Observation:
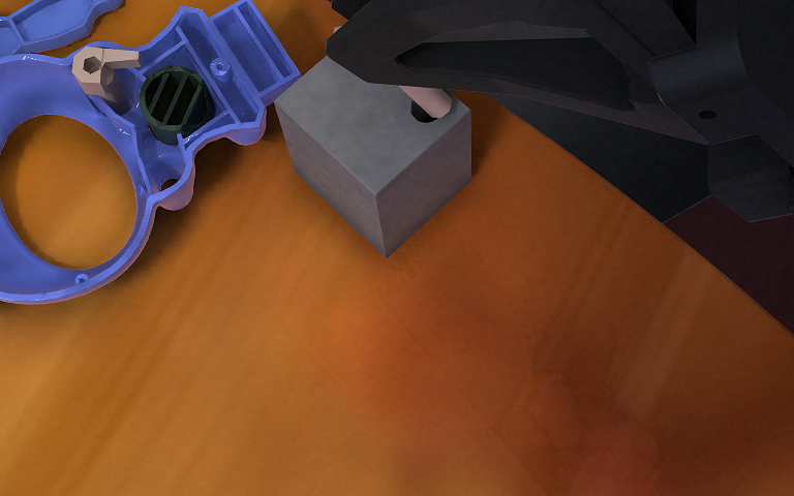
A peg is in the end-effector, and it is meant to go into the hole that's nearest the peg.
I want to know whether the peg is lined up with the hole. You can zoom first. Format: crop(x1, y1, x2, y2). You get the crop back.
crop(360, 60, 470, 170)
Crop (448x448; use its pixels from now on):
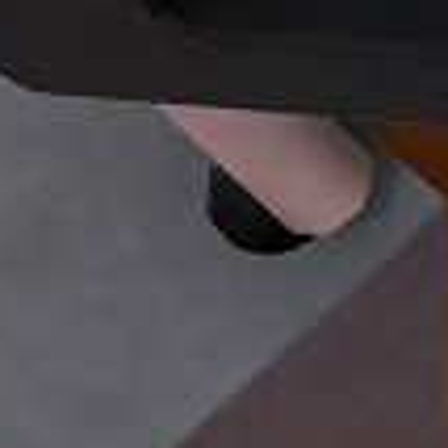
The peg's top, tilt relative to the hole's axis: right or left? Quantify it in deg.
Left, 25.6°
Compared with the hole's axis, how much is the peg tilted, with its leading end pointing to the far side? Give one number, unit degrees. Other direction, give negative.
-3.0
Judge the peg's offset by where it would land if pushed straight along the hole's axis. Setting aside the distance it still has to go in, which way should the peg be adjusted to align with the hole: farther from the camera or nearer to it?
Farther
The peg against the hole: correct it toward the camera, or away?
away
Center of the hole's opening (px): [269, 195]
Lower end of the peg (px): [323, 183]
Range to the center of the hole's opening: 30.1 cm
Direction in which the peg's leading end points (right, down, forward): [0.48, 0.35, 0.80]
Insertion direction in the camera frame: [0.06, 0.37, 0.93]
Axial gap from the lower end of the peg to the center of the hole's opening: 3 mm
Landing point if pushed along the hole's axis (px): [325, 210]
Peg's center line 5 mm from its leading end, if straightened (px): [321, 140]
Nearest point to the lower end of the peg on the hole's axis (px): [267, 168]
